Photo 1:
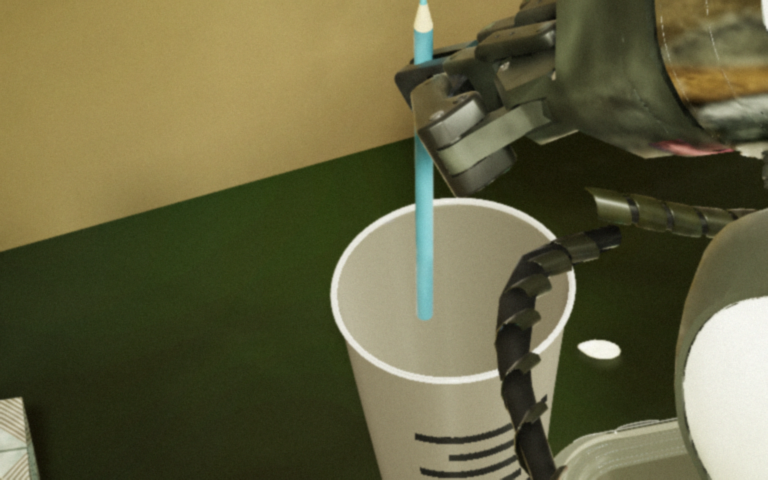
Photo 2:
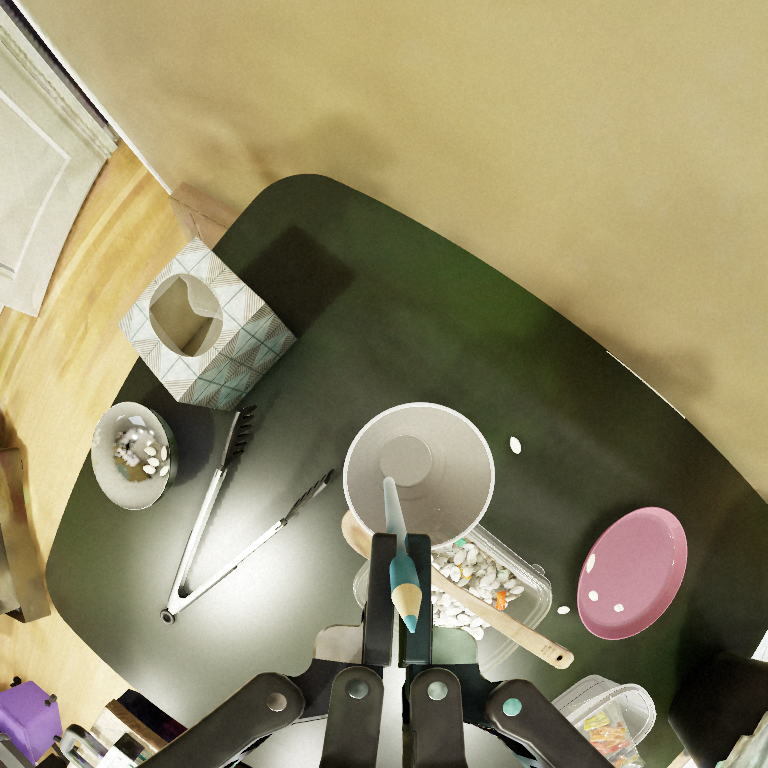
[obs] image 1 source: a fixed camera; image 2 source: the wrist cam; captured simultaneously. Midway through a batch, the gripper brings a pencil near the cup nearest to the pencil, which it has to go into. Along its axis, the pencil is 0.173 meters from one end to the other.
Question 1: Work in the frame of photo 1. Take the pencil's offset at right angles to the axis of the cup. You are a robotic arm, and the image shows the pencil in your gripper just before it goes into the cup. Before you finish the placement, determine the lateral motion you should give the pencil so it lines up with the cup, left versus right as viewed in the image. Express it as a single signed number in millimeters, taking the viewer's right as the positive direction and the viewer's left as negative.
+11.8 mm
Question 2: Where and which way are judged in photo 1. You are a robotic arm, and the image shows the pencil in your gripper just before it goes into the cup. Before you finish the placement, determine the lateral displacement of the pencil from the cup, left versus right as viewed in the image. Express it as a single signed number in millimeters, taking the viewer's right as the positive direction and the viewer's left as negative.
-11.8 mm
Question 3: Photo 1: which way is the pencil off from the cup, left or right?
left
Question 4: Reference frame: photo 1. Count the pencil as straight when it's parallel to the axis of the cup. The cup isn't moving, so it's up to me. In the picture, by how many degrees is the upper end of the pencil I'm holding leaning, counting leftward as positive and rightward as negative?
-3°
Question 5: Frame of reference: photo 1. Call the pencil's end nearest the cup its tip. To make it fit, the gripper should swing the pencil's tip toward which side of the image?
Right
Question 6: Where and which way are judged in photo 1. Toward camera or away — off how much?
16.3 mm toward the camera.
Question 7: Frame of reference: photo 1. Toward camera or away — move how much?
16.3 mm away from the camera.
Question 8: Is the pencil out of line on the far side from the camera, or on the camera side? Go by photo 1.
On the camera side, 16.3 mm.
